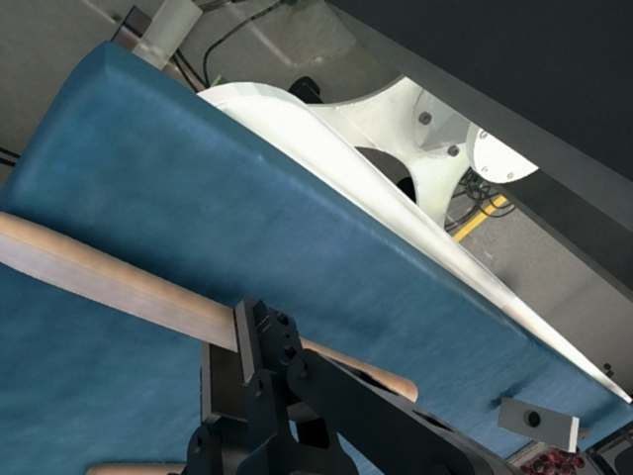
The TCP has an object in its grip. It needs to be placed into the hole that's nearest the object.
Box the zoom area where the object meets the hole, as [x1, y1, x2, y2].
[350, 265, 560, 475]
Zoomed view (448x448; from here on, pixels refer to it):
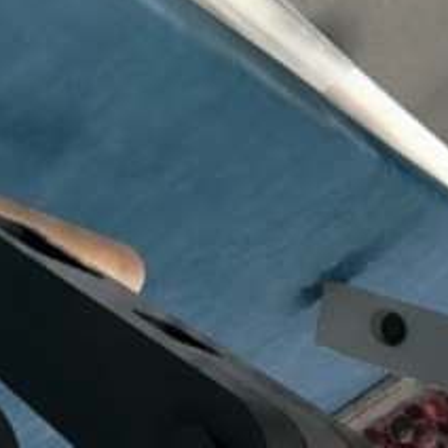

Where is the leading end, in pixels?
(127, 276)

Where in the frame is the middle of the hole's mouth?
(387, 327)

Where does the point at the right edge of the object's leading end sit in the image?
(147, 273)

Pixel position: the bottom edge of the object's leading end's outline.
(128, 300)

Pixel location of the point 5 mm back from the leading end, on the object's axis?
(116, 271)

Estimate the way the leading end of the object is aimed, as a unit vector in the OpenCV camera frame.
[0.70, 0.44, 0.56]

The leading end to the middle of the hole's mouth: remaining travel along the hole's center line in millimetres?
Can't tell exactly when looking along the axis: roughly 218 to 266 mm. A look from the side would settle it.

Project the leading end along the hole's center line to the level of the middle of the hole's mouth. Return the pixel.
(384, 338)

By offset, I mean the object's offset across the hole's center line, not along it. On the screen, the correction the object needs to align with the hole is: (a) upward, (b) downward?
(a) upward

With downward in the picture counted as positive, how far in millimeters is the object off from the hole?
+4 mm
